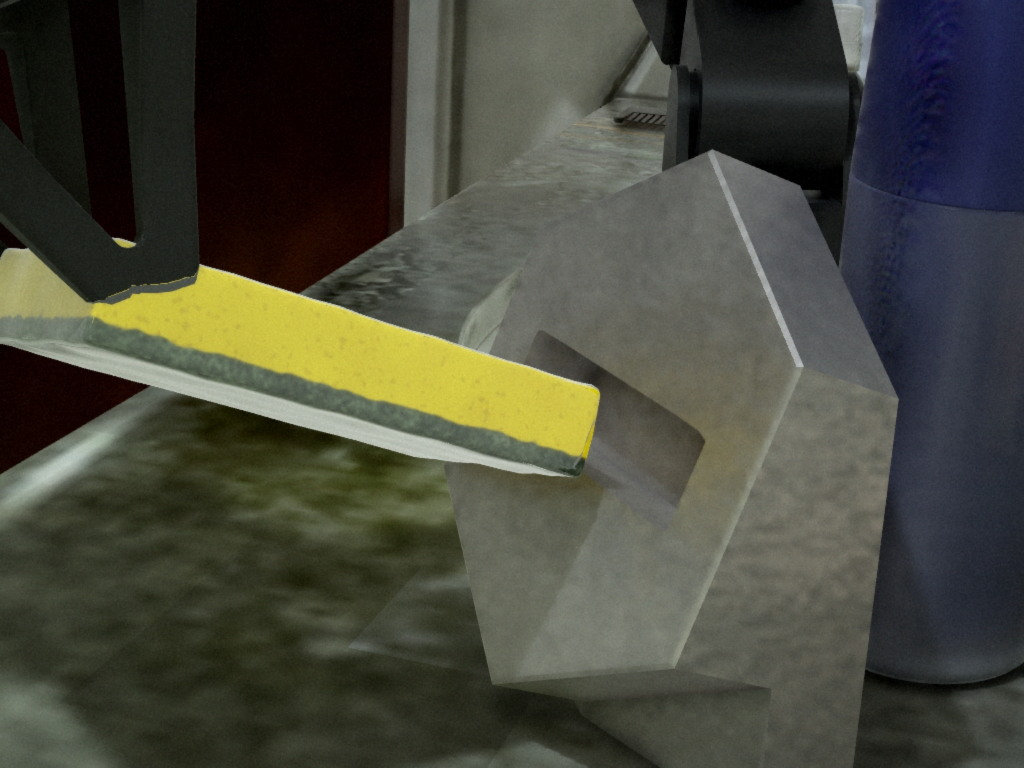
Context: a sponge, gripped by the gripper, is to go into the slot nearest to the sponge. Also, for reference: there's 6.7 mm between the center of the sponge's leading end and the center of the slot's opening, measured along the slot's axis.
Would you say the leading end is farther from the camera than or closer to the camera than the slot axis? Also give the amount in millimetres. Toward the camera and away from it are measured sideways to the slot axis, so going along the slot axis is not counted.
farther, 23.8 mm

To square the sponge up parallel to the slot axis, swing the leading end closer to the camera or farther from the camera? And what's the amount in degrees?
0 degrees

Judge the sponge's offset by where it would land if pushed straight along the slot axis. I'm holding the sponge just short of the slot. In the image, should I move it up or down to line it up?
up

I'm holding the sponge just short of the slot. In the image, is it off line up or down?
down

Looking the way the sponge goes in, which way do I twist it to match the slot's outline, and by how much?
Clockwise, 17°
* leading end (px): [506, 426]
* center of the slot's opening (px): [597, 423]
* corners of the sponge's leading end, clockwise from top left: [437, 377], [608, 386], [586, 483], [418, 459]
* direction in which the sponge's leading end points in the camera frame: [0.82, 0.25, 0.52]
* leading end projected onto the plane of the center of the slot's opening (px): [530, 433]
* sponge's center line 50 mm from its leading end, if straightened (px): [304, 369]
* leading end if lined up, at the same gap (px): [571, 415]
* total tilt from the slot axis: 0 degrees
